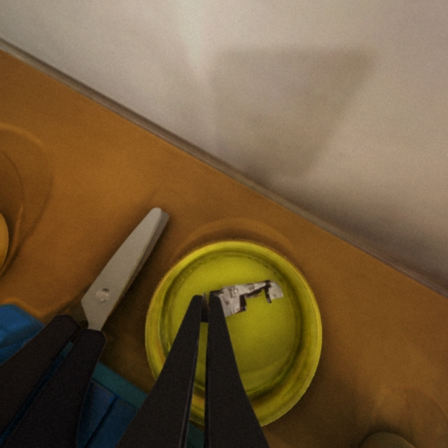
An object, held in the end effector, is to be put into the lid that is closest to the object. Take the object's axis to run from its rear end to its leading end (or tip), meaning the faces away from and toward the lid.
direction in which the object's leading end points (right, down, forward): [-0.07, 0.27, 0.96]
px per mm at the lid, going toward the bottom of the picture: 2.6
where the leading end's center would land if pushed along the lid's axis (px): [203, 303]
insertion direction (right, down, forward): [-0.07, 0.26, 0.96]
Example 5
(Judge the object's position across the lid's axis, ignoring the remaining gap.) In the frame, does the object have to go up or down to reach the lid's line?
It has to go down in the frame.
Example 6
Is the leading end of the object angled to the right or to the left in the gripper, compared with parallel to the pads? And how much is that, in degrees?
Unclear from this view: probably between 6 degrees left and 31 degrees right. A closer look or another angle would help.
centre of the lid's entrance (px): [235, 325]
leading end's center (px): [203, 303]
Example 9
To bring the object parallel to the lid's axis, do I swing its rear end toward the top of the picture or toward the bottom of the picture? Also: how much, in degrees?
Unclear from this view: somewhere between 10 degrees up and 23 degrees down. A closer look or another angle would help.
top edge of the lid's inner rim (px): [234, 242]
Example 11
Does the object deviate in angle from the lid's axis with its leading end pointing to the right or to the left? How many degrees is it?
Unclear from this view: probably between 4 degrees left and 32 degrees right. I'd look again from closer, or from another side.
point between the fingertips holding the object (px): [205, 302]
